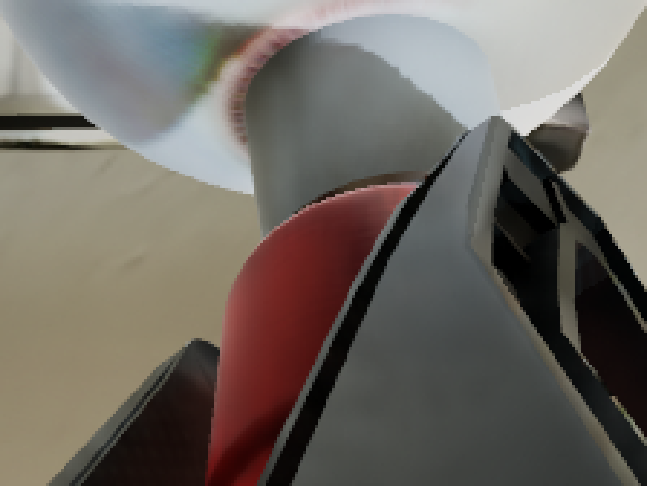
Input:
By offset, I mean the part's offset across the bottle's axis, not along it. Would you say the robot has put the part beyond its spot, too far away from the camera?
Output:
No

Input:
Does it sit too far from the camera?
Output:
No.

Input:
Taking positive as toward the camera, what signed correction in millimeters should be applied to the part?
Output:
-7.2 mm

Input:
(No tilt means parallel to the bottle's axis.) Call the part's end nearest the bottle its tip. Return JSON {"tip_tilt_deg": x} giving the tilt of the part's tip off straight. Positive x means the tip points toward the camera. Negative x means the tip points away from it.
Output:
{"tip_tilt_deg": -20}

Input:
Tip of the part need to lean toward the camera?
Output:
Yes

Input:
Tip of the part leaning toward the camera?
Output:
No

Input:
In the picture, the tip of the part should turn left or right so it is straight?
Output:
left

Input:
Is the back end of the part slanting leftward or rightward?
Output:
It slants leftward.

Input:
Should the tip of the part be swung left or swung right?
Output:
It should be swung left.
